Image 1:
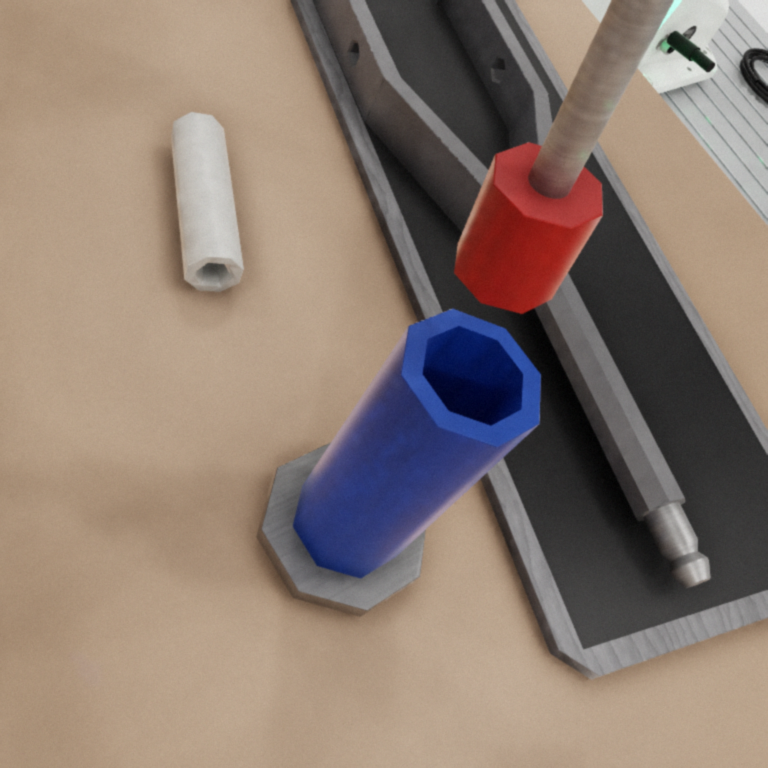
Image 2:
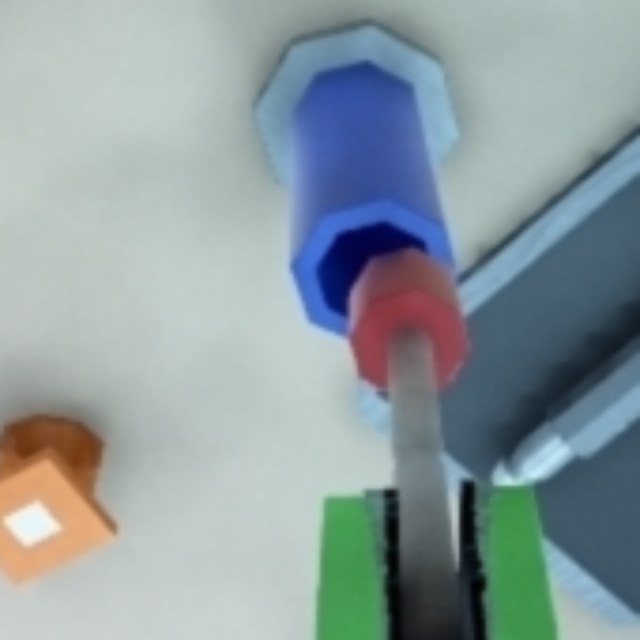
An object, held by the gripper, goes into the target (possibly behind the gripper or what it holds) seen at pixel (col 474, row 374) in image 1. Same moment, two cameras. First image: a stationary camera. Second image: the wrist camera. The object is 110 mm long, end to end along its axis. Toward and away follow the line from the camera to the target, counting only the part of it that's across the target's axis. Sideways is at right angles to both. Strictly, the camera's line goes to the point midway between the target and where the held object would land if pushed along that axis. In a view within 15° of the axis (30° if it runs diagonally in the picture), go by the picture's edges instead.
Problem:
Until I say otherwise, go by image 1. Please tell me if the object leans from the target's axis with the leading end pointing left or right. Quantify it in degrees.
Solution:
7 deg right

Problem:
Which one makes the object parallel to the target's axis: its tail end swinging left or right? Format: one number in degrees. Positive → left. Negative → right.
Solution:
-7

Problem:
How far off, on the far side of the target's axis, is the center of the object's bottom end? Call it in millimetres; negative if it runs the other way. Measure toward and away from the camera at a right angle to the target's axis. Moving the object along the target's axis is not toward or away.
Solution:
2.7

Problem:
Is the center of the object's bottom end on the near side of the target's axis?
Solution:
No
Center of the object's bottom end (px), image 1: [503, 272]
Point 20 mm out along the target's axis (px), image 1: [524, 315]
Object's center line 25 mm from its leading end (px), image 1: [559, 163]
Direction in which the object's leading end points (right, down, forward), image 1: [-0.21, 0.55, 0.81]
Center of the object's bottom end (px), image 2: [405, 298]
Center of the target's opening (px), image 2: [376, 275]
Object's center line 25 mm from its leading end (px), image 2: [410, 355]
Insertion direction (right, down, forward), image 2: [-0.17, -0.46, 0.87]
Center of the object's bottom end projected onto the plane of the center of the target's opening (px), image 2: [397, 241]
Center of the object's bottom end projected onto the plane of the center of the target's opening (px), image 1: [450, 342]

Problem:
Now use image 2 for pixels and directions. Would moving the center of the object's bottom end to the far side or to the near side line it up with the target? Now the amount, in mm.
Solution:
6.6 mm to the far side

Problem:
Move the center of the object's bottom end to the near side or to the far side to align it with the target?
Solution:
Far side
